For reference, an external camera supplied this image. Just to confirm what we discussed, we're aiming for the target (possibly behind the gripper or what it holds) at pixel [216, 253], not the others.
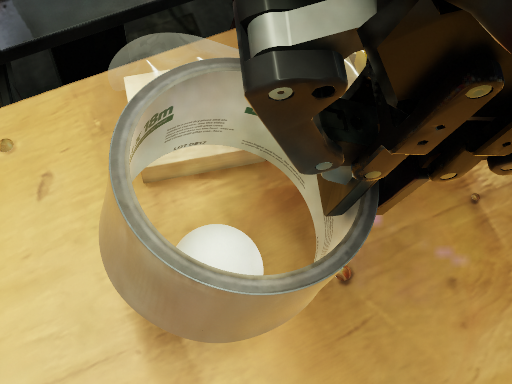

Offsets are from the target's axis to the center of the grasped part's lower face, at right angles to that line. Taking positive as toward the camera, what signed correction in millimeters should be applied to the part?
+4.6 mm

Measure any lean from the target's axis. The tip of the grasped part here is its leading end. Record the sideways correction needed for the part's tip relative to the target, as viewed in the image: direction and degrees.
Right, 12°

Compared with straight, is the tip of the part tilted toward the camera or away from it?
The tip is tilted 3° toward the camera.

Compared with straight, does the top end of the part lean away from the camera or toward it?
away

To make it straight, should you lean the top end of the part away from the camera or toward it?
toward

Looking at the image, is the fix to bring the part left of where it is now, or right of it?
The fix is to bring it left.

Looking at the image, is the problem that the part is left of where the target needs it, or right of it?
It's right of it.
